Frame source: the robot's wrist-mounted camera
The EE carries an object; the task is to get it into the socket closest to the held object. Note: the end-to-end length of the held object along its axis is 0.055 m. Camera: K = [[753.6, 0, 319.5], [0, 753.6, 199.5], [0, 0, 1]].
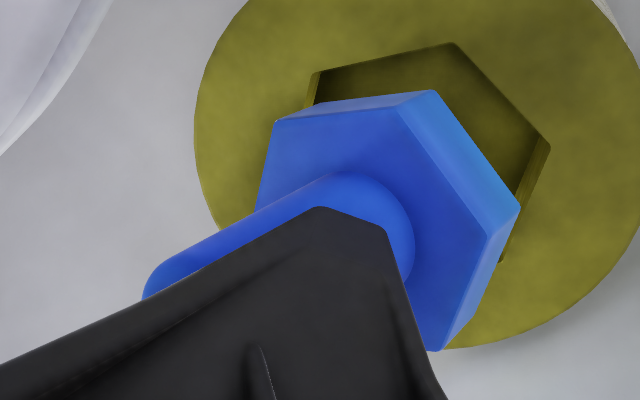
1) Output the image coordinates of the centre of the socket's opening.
(410, 171)

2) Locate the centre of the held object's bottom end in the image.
(395, 208)

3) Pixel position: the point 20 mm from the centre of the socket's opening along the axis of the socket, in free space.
(399, 221)

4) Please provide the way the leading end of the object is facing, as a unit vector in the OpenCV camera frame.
[0.55, -0.31, 0.77]

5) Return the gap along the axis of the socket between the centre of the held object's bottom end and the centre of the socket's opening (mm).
12.0 mm

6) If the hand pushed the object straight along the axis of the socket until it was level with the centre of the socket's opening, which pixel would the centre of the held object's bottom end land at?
(402, 179)

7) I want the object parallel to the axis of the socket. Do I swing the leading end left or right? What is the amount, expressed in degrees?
left, 23°

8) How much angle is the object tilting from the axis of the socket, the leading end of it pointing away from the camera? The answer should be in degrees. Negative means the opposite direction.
3

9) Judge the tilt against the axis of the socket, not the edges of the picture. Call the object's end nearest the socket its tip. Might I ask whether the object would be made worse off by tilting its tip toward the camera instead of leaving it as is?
No

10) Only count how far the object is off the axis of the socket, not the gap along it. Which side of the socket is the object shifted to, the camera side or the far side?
The far side, 2.1 mm.

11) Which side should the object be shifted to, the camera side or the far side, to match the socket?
The camera side, 2.1 mm.
